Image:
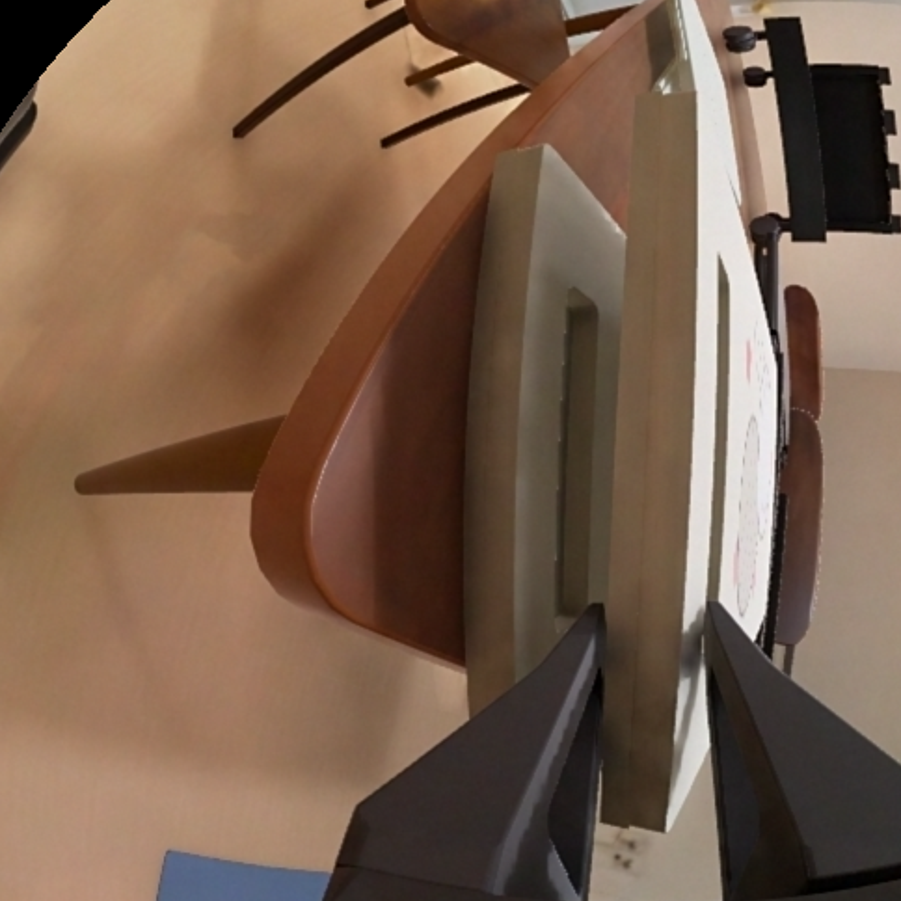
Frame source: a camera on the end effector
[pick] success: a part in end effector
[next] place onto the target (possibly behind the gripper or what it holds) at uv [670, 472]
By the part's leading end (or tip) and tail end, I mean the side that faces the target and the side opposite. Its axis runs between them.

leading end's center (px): [722, 475]
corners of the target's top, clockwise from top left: [545, 136], [720, 364], [711, 598], [520, 787]
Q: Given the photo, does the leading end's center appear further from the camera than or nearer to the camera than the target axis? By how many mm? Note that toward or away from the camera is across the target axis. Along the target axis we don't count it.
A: Can't tell exactly from this view: somewhere between 19 mm nearer and 4 mm nearer. I'd look again from closer, or from another side.
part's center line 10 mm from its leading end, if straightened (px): [744, 476]
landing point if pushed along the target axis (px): [665, 472]
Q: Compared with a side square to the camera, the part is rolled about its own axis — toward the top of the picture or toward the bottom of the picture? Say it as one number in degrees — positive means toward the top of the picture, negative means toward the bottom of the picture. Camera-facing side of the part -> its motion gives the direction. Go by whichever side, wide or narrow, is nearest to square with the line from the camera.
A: 4
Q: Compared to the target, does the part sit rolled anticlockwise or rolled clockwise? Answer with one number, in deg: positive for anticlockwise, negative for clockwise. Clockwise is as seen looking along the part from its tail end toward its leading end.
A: -2
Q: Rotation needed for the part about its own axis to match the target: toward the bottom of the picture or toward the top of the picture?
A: down
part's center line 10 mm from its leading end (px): [744, 476]
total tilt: 0°
